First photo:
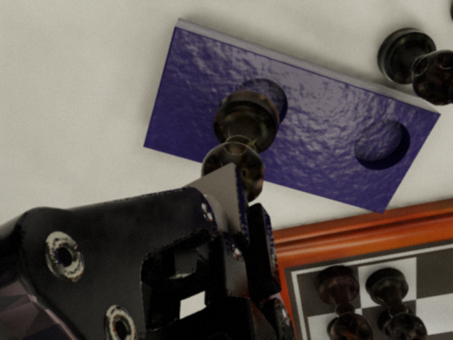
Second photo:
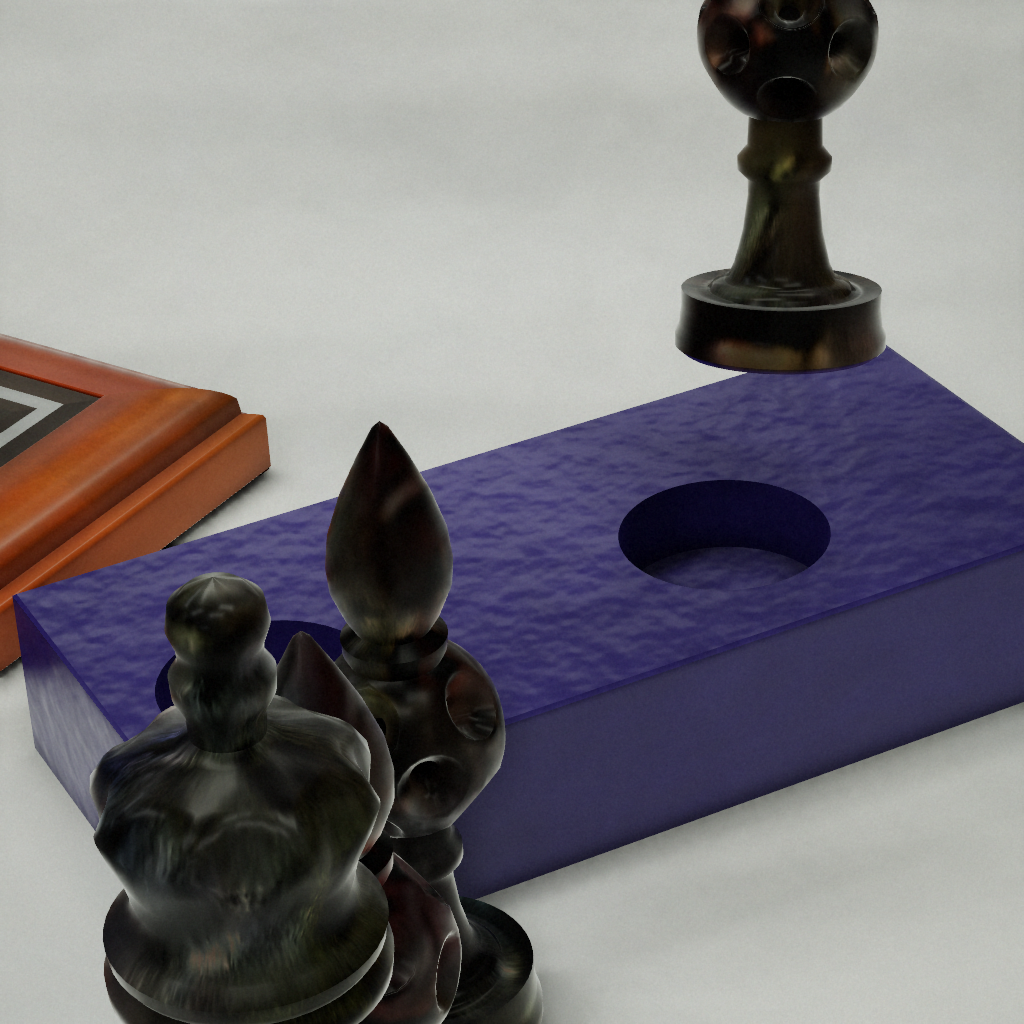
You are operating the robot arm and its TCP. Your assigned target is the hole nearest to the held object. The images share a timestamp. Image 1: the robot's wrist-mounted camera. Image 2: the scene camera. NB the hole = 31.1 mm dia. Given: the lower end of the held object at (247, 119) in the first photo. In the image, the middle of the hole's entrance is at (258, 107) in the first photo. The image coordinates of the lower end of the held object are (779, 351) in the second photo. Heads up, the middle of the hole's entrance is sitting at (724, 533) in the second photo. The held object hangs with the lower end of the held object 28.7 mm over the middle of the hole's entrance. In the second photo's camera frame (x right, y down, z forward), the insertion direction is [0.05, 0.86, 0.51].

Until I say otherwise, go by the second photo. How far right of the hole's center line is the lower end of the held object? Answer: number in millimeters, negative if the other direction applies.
8.4

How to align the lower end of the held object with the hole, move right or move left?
left

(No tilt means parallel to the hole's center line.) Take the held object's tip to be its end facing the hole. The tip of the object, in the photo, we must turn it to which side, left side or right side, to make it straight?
right

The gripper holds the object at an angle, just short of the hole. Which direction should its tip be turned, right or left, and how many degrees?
Right, 2 degrees

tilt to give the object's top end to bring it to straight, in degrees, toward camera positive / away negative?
+14°

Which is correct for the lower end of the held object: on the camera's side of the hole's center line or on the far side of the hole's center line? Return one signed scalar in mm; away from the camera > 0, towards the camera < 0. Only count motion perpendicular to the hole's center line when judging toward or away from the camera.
2.9
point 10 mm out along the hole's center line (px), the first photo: (260, 113)
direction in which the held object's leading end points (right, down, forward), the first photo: [0.18, -0.57, 0.80]
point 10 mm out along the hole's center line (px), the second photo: (723, 474)
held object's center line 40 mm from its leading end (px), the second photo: (788, 73)
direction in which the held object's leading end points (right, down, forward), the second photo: [-0.01, 0.95, 0.30]
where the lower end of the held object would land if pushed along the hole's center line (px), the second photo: (781, 522)
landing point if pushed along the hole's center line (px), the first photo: (244, 99)

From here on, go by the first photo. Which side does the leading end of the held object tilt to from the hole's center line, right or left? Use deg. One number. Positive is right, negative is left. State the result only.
13

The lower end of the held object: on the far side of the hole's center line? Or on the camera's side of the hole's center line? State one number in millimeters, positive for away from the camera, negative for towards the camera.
-6.1

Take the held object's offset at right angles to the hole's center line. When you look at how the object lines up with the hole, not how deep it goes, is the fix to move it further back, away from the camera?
Yes
